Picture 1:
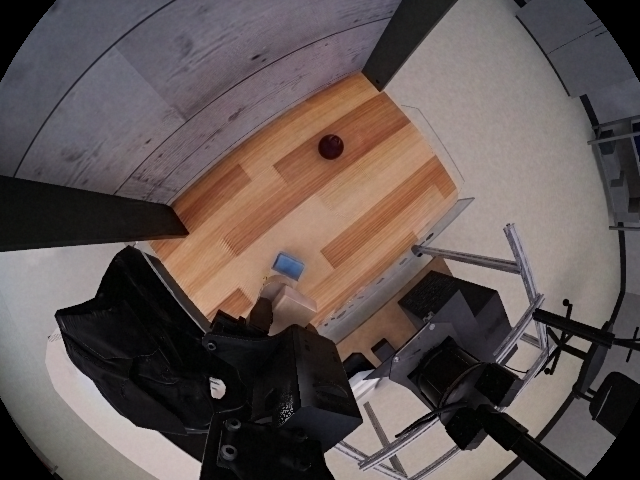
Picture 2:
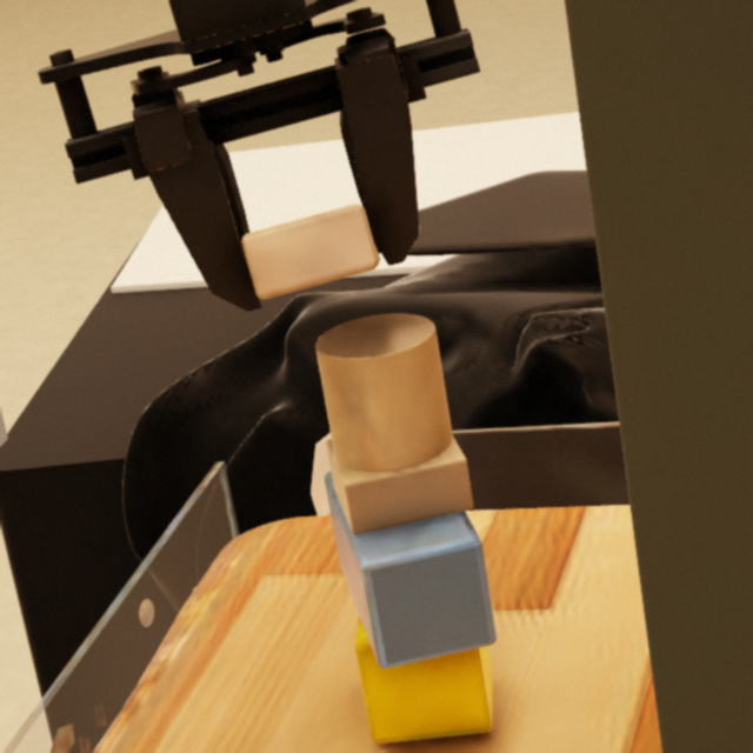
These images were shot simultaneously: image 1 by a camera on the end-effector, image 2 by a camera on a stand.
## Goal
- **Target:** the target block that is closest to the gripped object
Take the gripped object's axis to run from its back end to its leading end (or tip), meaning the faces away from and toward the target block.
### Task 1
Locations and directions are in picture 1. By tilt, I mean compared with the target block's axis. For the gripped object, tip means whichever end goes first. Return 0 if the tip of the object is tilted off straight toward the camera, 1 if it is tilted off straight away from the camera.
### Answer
0
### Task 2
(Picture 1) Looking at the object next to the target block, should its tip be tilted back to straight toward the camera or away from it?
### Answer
Its tip should be tilted back away from the camera.
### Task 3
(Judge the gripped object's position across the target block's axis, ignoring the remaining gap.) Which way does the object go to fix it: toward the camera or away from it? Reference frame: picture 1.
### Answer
Toward the camera, 13.3 mm.
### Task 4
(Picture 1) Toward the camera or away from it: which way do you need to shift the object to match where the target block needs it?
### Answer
Toward
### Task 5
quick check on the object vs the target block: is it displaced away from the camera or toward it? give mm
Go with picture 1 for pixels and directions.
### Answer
away from the camera, 13.3 mm
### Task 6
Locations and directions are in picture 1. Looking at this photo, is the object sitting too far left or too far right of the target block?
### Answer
It's sitting too far right.
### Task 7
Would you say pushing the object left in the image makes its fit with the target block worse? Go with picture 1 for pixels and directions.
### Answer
No
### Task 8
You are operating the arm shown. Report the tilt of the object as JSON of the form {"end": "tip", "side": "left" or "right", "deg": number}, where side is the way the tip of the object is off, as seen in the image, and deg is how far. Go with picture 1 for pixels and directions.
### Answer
{"end": "tip", "side": "right", "deg": 3.0}
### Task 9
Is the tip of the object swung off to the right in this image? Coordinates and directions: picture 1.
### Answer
Yes.
